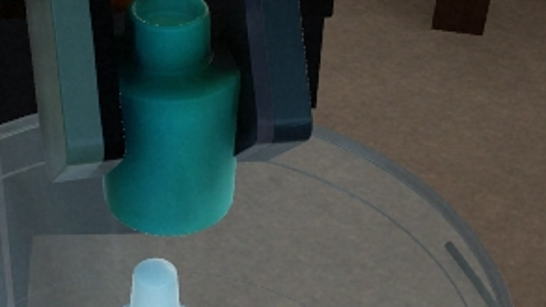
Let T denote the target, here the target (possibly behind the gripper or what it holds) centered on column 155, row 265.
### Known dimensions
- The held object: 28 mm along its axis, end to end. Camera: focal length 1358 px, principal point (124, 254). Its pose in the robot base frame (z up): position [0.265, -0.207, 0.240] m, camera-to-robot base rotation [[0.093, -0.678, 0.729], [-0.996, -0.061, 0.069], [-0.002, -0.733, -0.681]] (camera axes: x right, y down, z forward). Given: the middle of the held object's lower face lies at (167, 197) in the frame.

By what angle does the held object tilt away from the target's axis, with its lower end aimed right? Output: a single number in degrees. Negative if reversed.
+1
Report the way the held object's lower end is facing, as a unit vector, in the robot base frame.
[-0.08, -0.03, -1.00]
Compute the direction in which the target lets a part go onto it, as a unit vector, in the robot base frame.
[0.00, 0.00, -1.00]
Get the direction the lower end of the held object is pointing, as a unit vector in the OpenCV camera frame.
[0.02, 0.79, 0.61]
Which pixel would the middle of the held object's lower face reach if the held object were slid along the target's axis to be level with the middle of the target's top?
(166, 262)
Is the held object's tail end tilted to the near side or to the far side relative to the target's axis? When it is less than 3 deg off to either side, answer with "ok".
Far side
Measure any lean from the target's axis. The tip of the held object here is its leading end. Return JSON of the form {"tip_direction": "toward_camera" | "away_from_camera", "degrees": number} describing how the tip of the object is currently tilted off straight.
{"tip_direction": "toward_camera", "degrees": 5}
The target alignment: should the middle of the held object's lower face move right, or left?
Left
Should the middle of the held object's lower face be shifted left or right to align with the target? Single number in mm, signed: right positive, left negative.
-1
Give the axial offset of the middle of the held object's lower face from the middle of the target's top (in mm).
12 mm
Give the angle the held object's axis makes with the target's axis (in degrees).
5 deg
